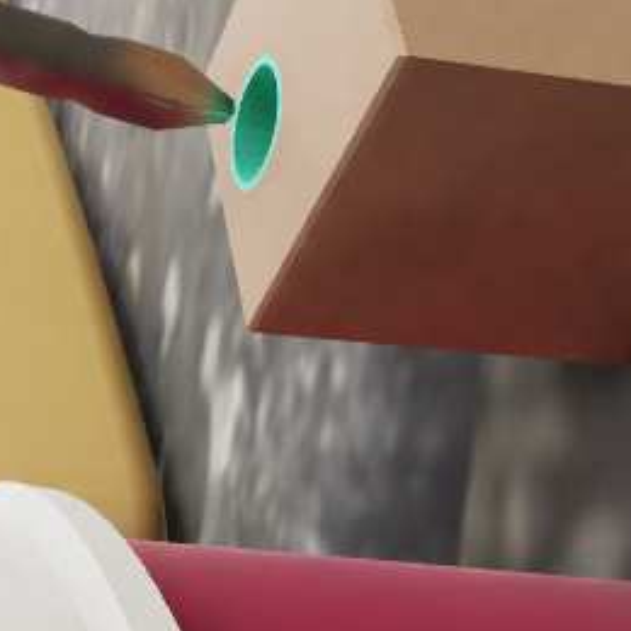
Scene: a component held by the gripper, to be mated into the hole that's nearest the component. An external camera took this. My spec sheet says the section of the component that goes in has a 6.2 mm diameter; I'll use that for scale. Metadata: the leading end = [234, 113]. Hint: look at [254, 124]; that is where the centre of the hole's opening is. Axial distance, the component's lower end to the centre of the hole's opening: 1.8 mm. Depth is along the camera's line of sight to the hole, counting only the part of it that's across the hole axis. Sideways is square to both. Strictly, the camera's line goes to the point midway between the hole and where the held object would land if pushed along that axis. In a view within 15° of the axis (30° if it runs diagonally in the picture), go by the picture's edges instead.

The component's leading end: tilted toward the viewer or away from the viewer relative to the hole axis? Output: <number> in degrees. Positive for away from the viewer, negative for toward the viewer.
10
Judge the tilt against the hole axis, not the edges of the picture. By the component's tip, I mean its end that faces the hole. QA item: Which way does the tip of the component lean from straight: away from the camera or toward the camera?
The tip leans 10° away from the camera.
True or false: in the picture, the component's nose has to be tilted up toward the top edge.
True
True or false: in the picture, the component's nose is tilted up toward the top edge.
False
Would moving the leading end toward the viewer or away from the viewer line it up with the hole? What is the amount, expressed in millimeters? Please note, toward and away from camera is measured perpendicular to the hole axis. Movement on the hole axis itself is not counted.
toward, 1 mm
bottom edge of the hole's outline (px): [244, 183]
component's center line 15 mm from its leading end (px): [90, 70]
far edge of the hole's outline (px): [235, 121]
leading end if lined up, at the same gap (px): [236, 121]
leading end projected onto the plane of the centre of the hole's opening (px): [253, 115]
